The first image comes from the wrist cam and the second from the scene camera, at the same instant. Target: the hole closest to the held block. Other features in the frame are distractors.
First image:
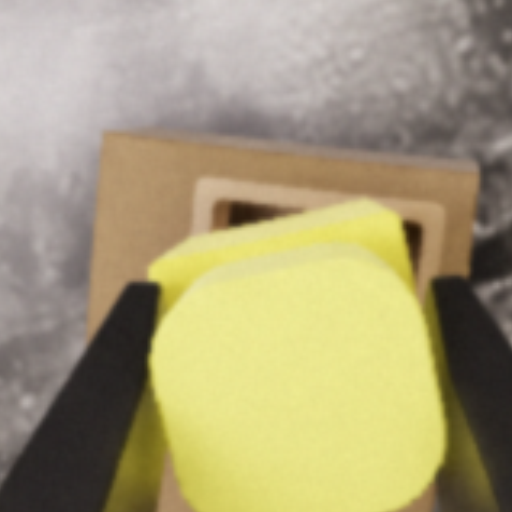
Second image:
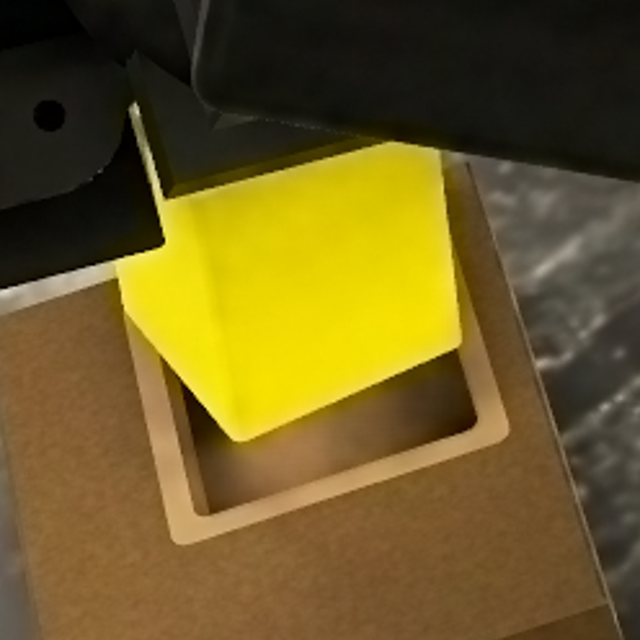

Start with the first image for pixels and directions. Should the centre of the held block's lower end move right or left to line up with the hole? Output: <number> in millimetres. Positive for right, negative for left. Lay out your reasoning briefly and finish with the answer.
Leading end at [298, 312], hole at [306, 314]
Gap along the axis ≈ 6.4 mm
Pushed straight in, it lands at [305, 303]
Its miss has a component of 0.9 px left
Scale that way ≈ 5.79 px/mm
Offset = 0.9 / 5.79 = 0.2 mm
So: +0.2

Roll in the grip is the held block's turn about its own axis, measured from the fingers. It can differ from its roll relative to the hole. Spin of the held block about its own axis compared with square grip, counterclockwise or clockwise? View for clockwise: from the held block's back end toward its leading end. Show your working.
Across its leading end, its midline runs from [204, 331] to [393, 290]
Square in the fingers, that would run from [201, 313] to [395, 309]
So it's rolled about 11° counterclockwise
So: Counterclockwise

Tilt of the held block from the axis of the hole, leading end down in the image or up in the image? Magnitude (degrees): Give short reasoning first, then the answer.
Leading end at [298, 312]
50 mm back along its center line: [299, 386]
If it were straight, that would be at [218, 414]
The difference has a component of 31.4 px up in the image
At about 8.44 px/mm, that's 31.4 / 8.44 = 3.7 mm
Its back end leans asin(3.7 / 50) = 4° that way, so its leading end points down in the image
So: Down, 4°

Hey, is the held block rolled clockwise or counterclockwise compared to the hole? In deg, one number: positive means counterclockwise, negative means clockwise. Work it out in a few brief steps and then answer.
Across its leading end, its midline runs from [204, 331] to [393, 290]
Matched to the hole, that would run from [202, 301] to [394, 321]
So it's rolled about 19° counterclockwise
So: +19

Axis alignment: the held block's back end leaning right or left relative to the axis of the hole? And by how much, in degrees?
Right, 10°

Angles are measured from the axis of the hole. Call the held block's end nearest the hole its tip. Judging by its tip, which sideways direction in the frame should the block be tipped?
Right

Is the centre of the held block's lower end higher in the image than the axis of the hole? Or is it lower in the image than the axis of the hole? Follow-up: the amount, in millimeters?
Higher, 1.9 mm

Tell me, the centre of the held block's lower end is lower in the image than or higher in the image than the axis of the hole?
Higher
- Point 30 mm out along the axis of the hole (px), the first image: [269, 364]
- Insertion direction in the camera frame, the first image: [0.23, 0.08, 0.97]
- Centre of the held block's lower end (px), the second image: [291, 325]
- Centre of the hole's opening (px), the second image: [310, 369]
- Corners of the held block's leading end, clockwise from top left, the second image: [120, 306], [343, 212], [466, 344], [236, 446]
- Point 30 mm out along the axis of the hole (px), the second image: [243, 205]
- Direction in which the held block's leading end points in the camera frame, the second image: [0.07, 0.74, 0.67]
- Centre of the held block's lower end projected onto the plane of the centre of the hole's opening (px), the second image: [305, 359]

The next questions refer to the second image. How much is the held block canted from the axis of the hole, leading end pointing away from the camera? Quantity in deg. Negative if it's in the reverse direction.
-4

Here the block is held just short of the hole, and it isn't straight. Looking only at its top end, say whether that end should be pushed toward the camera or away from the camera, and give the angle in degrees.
Toward the camera, 4°

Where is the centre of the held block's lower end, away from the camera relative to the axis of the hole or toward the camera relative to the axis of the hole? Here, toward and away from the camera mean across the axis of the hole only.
Away

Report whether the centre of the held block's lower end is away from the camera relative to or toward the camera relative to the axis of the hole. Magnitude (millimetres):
Away, 1.9 mm
